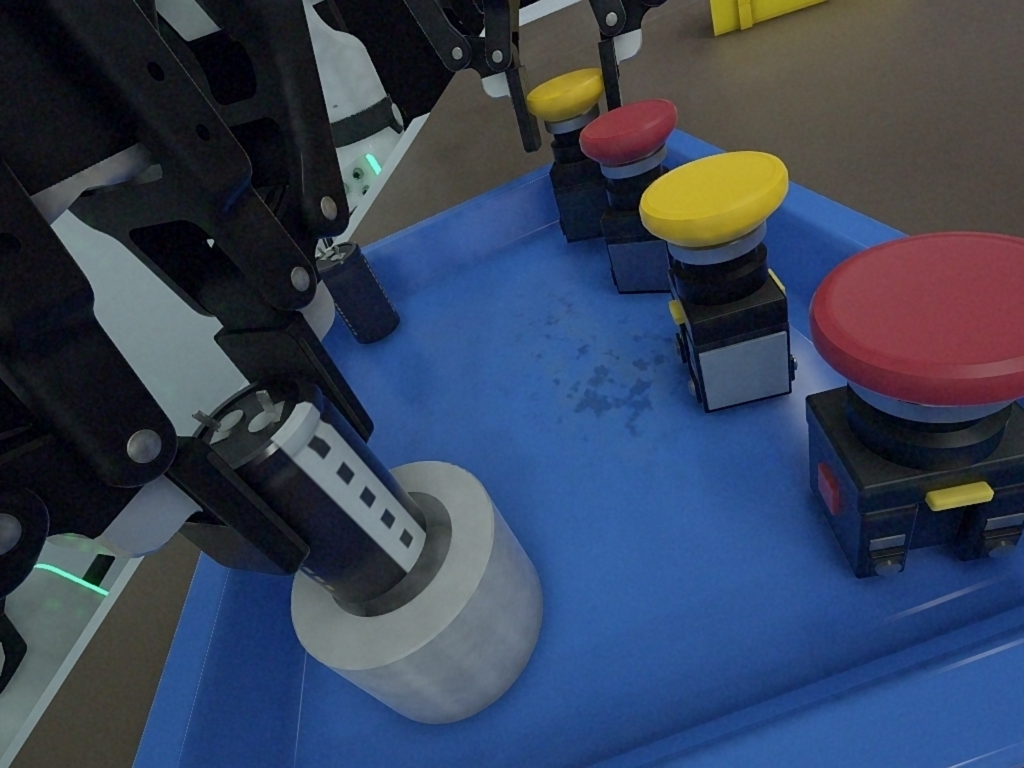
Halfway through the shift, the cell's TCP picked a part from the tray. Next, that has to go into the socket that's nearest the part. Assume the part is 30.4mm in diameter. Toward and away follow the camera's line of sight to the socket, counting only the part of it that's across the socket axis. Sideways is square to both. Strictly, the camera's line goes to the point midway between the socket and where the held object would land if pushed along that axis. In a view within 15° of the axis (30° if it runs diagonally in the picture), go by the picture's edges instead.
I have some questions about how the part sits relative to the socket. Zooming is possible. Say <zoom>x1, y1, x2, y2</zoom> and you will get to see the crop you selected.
<zoom>210, 330, 540, 660</zoom>
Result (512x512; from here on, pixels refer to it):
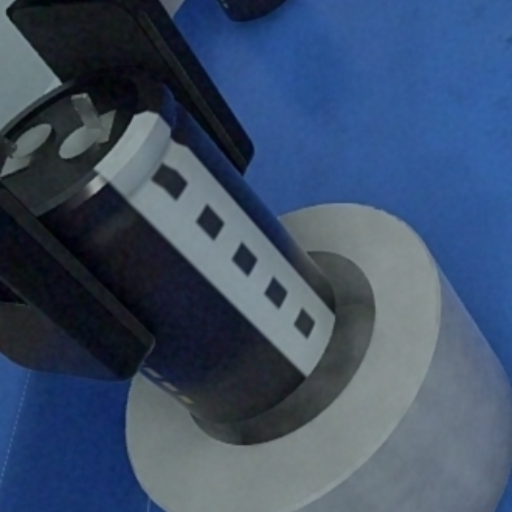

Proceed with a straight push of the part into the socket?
Not yet. Move the part 2.3 mm right and 3.1 mm closer to the camera. Then slide it straight in.

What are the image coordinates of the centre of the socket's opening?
(279, 339)

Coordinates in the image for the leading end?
(258, 338)

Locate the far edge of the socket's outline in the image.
(230, 290)

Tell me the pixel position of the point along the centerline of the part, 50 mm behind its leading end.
(65, 150)

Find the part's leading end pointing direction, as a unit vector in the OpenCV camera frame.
[0.35, 0.70, 0.62]

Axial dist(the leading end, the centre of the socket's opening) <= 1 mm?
Yes

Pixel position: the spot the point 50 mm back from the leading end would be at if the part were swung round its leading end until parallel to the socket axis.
(70, 148)

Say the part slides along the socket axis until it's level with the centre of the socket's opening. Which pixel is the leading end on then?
(260, 340)
